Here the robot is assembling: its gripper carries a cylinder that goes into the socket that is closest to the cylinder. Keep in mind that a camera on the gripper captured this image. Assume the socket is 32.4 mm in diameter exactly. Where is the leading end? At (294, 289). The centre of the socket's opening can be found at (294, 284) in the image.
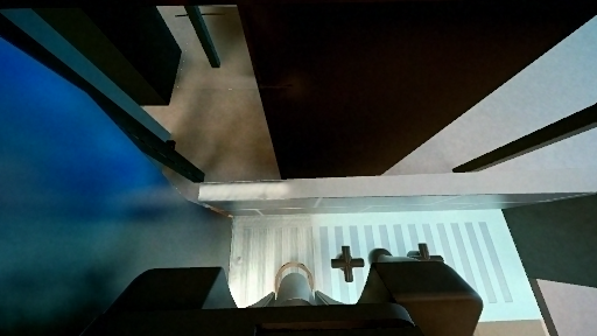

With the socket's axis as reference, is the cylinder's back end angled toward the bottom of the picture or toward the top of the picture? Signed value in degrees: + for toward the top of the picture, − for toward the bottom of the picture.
-1
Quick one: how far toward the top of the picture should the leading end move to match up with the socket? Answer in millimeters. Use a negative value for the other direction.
1.5
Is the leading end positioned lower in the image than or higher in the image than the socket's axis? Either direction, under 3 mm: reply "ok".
ok
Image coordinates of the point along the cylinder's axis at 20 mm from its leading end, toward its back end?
(294, 295)
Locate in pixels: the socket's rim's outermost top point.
(294, 266)
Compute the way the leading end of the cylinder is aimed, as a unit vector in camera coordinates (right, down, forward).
[-0.03, 0.34, 0.94]
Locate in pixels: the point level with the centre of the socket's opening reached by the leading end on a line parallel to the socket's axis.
(294, 285)
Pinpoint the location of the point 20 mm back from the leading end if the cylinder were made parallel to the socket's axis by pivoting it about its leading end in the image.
(294, 294)
